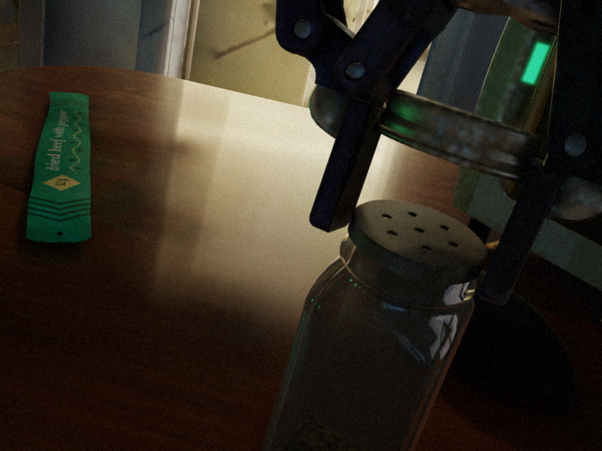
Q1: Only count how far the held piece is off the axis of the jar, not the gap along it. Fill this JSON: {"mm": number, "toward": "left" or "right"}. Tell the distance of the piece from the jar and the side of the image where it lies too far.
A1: {"mm": 1, "toward": "right"}
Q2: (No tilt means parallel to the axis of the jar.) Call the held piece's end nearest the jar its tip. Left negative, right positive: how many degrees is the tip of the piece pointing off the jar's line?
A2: -3°
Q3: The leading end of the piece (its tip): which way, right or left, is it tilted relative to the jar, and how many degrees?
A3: Left, 3°
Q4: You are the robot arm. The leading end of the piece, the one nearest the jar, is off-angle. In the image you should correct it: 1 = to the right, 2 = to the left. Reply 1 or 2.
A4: 1
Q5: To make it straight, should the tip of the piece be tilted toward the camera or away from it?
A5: The tip should be tilted 11° away from the camera.
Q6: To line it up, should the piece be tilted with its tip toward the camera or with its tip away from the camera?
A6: Tilt it 11° with its tip away from the camera.
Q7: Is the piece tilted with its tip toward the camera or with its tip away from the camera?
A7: It's tilted 11° with its tip toward the camera.
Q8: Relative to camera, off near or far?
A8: Far
